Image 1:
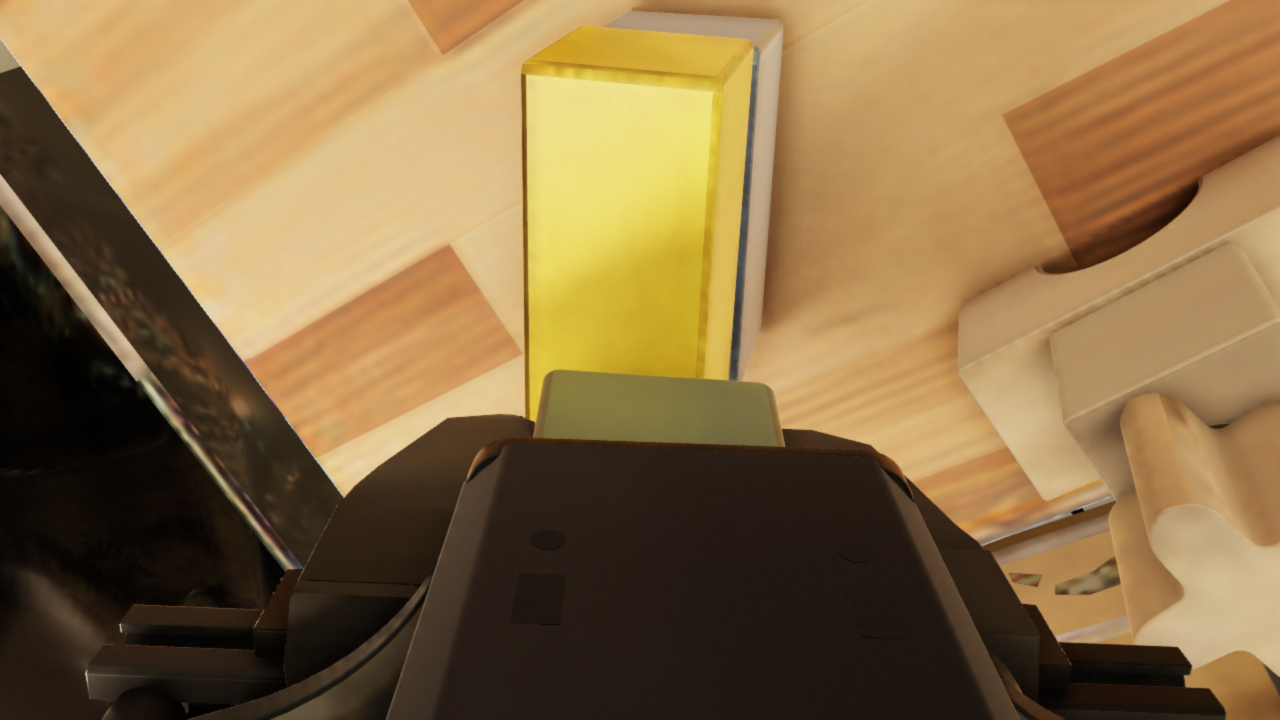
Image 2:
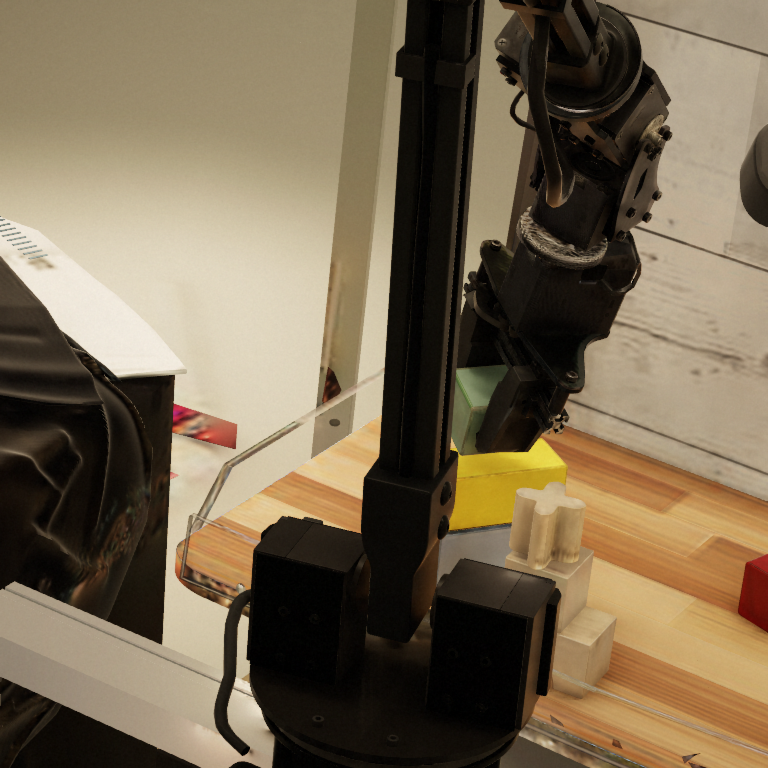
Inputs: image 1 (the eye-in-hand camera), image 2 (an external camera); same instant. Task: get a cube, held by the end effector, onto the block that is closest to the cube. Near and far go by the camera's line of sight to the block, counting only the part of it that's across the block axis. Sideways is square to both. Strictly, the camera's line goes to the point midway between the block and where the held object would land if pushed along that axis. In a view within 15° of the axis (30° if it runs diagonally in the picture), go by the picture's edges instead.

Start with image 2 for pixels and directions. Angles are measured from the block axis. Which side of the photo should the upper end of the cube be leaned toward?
The left.
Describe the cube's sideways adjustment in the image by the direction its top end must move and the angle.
Left, 6°
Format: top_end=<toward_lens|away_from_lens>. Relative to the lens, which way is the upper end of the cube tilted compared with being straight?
top_end=toward_lens
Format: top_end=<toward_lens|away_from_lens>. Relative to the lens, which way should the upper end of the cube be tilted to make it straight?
top_end=away_from_lens
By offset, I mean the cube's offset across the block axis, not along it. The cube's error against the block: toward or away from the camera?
Toward
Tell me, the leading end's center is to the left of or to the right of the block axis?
Left
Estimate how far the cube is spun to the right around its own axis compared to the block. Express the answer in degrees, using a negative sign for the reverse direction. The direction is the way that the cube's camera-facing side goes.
-2
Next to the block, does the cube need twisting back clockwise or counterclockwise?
counterclockwise
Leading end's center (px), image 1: (650, 467)
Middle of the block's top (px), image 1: (612, 279)
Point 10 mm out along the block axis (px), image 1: (593, 305)
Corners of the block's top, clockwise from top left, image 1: (515, 61), (722, 79), (697, 470), (522, 441)
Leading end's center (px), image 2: (479, 433)
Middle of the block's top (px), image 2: (497, 457)
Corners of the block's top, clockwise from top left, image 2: (426, 450), (543, 436), (569, 465), (450, 480)
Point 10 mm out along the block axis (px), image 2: (500, 439)
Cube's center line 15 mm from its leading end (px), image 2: (485, 409)
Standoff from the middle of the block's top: 21.3 mm
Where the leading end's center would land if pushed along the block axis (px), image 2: (474, 474)
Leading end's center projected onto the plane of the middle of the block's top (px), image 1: (685, 395)
